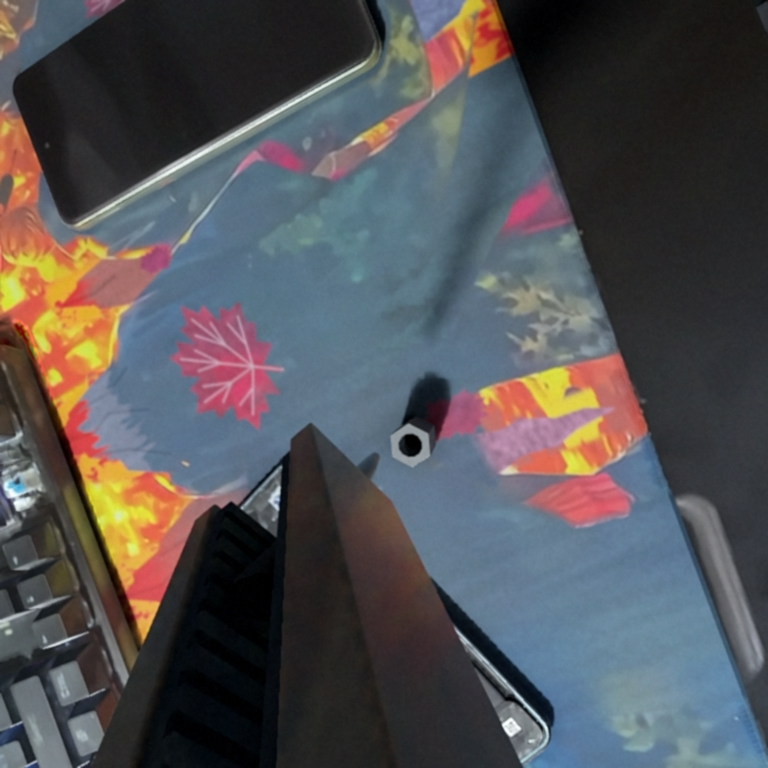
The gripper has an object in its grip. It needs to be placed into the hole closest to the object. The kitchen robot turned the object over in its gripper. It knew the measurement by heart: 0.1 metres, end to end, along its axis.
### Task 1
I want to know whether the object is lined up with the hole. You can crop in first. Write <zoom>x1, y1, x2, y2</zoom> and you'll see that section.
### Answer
<zoom>340, 390, 440, 490</zoom>
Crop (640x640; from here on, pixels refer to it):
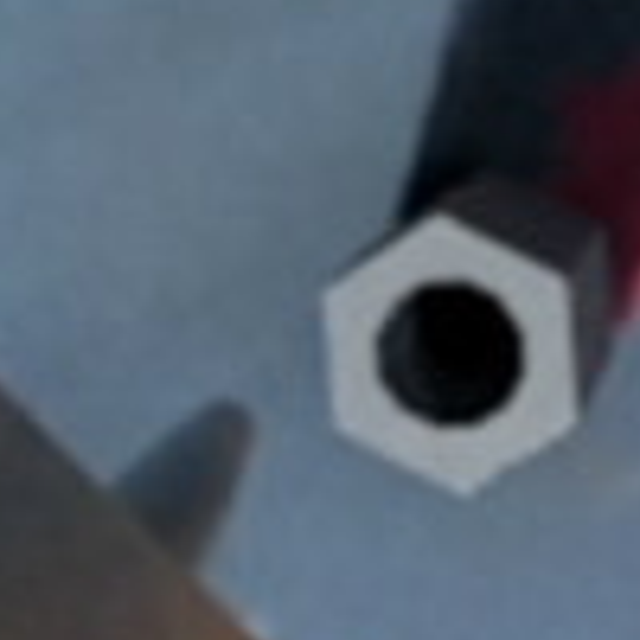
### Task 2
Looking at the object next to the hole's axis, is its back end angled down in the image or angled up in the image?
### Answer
up
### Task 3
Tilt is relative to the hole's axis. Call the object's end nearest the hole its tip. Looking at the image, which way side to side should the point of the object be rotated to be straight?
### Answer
Right
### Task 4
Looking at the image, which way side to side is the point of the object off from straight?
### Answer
Left
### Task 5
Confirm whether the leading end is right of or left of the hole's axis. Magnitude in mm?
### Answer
left, 8.4 mm
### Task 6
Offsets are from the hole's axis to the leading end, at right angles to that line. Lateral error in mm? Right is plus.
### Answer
-8.4 mm
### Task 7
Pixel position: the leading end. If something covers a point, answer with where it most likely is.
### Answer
(222, 432)
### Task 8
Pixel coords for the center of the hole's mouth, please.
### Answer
(449, 354)
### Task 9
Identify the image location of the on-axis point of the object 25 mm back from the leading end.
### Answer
(157, 522)
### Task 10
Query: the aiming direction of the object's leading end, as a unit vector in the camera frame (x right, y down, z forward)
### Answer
[0.09, 0.01, 1.00]
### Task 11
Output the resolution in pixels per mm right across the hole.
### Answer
16.6
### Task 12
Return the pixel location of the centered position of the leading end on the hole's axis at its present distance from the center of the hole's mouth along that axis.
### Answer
(381, 439)
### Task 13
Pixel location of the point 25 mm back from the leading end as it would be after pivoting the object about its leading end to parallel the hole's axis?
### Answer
(93, 555)
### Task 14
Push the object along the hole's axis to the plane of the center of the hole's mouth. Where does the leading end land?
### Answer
(311, 348)
